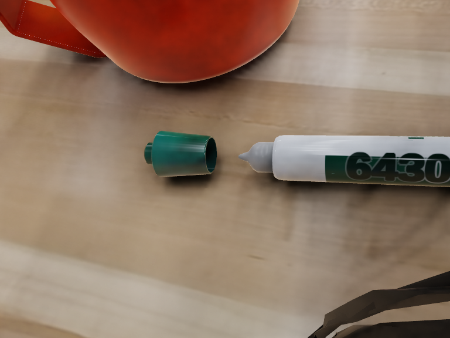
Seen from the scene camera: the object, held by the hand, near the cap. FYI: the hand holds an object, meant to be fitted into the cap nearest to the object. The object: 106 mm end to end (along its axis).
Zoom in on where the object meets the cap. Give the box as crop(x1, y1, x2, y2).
crop(130, 70, 340, 280)
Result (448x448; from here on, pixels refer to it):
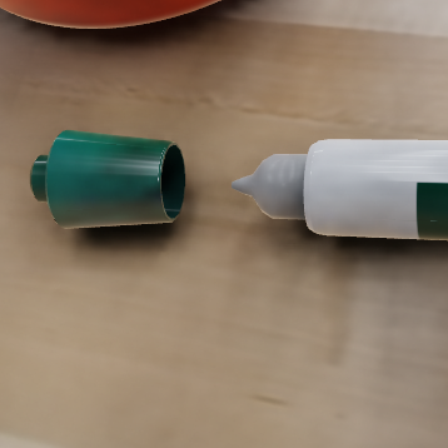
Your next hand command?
It's lined up and straight, so slide it straight in.
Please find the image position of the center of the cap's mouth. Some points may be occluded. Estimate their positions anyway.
(173,181)
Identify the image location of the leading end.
(232,185)
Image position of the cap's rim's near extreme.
(161,181)
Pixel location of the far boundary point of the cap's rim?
(184,182)
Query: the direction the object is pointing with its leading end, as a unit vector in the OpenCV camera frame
[-0.96, -0.03, 0.29]
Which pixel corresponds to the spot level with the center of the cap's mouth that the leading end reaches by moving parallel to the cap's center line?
(172,183)
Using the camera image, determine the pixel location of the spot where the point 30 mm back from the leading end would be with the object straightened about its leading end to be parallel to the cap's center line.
(395,189)
